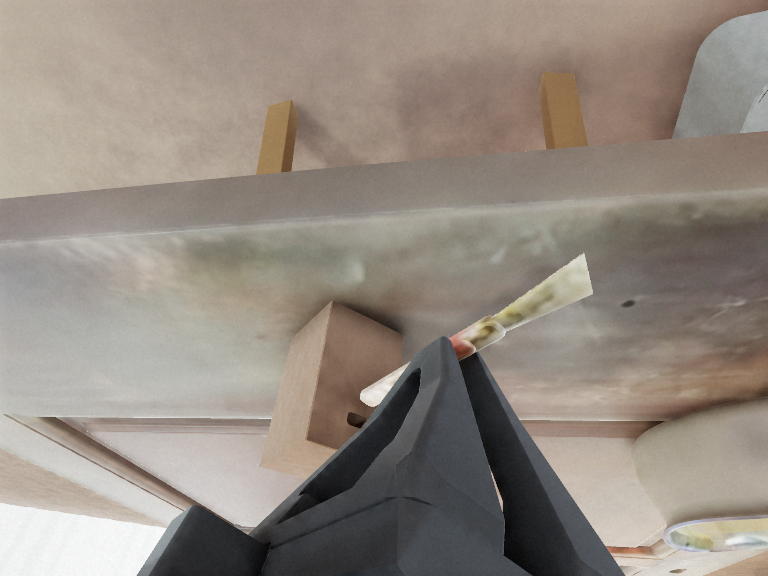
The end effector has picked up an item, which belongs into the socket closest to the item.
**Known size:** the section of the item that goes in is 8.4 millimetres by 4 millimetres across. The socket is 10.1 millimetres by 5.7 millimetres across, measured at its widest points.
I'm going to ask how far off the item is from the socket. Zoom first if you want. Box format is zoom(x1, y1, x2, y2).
zoom(330, 360, 430, 460)
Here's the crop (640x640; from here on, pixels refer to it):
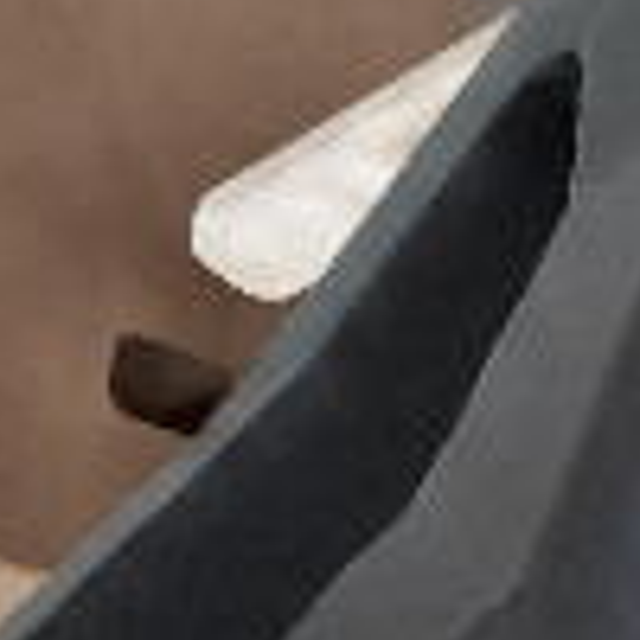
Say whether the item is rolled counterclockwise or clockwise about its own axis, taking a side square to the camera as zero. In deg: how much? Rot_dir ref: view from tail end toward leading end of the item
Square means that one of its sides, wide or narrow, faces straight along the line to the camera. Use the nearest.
31.2° counterclockwise
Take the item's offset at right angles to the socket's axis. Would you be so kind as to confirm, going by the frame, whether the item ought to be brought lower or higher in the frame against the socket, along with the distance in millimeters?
Lower, 6 mm
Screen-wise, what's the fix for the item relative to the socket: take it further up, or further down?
Take it further down on the screen.
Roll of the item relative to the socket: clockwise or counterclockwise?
Clockwise
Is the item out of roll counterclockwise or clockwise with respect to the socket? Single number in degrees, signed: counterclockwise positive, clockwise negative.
-16.7
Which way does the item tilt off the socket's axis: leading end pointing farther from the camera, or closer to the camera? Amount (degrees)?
1.8° farther
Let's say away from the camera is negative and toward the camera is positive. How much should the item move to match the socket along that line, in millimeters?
+3 mm
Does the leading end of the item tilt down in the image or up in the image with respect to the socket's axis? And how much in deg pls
0.5° up
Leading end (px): (226, 256)
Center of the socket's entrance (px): (174, 389)
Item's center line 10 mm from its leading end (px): (311, 207)
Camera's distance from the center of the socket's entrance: 18.7 cm
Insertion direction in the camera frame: [-0.59, 0.50, 0.63]
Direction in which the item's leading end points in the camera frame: [-0.58, 0.49, 0.66]
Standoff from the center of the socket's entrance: 8 mm
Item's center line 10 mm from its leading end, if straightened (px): (314, 204)
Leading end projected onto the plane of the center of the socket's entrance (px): (159, 295)
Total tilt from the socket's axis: 1.9°
